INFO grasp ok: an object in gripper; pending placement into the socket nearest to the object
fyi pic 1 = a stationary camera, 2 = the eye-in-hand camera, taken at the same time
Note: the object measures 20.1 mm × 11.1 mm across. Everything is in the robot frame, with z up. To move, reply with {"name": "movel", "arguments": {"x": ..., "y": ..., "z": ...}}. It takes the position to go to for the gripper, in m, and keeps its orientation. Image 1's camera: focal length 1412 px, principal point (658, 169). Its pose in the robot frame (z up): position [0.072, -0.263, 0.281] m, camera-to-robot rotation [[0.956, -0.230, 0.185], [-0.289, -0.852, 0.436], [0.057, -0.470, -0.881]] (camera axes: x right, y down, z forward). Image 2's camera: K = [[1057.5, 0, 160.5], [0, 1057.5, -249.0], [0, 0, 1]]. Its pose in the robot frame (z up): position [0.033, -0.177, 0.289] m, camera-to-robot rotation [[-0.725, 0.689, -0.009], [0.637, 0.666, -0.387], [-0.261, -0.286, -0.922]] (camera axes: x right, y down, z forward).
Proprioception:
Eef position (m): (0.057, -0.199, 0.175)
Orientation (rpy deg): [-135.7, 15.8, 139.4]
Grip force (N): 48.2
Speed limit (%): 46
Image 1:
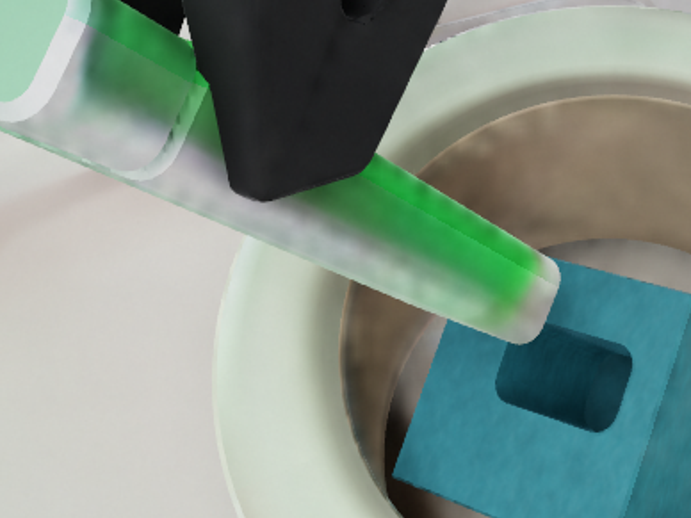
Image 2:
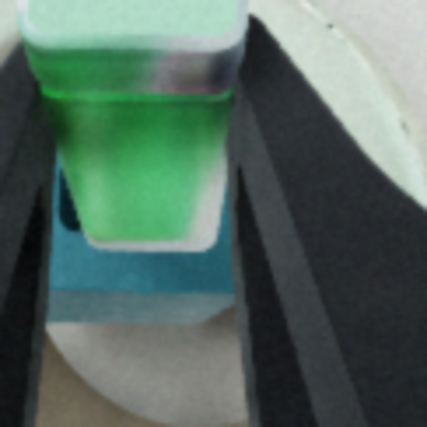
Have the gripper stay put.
{"name": "movel", "arguments": {"x": 0.057, "y": -0.199, "z": 0.175}}
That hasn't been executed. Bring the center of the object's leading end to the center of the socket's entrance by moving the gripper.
{"name": "movel", "arguments": {"x": 0.065, "y": -0.206, "z": 0.157}}
